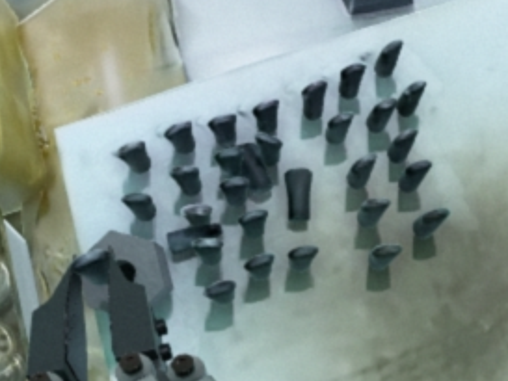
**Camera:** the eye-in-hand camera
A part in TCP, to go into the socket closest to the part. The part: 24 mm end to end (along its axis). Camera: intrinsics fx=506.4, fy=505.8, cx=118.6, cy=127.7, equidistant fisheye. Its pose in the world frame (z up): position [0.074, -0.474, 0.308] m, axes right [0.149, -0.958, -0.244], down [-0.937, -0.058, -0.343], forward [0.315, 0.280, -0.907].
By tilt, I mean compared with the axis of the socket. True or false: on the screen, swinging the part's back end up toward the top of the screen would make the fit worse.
True

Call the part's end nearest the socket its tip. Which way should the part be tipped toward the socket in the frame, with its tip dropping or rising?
rising

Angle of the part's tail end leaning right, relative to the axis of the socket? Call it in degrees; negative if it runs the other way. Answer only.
5

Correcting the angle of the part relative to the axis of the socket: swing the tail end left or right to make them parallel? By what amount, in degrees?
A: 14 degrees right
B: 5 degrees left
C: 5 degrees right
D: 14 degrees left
B

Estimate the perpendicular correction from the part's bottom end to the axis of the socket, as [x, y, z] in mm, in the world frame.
[1.0, -1.5, 0.0]

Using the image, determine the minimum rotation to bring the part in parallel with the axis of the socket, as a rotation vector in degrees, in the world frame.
[-4, -6, 0]

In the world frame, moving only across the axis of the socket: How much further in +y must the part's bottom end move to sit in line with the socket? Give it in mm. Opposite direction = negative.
-1

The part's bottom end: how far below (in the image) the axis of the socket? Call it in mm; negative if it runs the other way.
1

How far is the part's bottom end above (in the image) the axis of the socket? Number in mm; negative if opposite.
-1
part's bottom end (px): [101, 272]
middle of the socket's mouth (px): [120, 274]
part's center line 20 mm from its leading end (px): [90, 262]
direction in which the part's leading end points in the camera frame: [0.16, 0.44, 0.88]

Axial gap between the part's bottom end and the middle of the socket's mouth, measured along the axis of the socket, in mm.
Hard to tell from nearly end-on: roughly 5 to 28 mm. A look from the side would settle it.
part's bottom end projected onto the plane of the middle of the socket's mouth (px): [116, 276]
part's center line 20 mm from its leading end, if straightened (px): [85, 267]
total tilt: 7 degrees
